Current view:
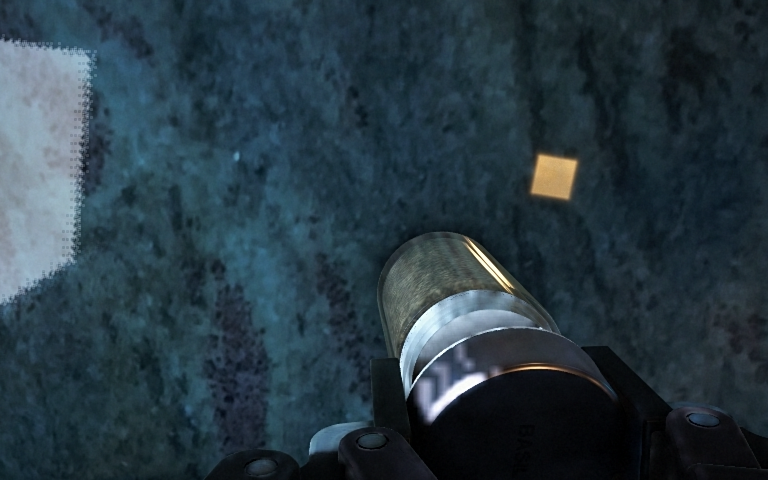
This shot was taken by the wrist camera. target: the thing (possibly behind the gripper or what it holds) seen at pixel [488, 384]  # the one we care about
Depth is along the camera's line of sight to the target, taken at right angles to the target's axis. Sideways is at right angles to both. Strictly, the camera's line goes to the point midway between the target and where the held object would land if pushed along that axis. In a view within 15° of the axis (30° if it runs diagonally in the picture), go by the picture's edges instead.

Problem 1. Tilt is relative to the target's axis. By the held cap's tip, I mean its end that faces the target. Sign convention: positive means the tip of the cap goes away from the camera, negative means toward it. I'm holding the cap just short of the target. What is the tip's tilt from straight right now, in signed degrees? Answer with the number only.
-13
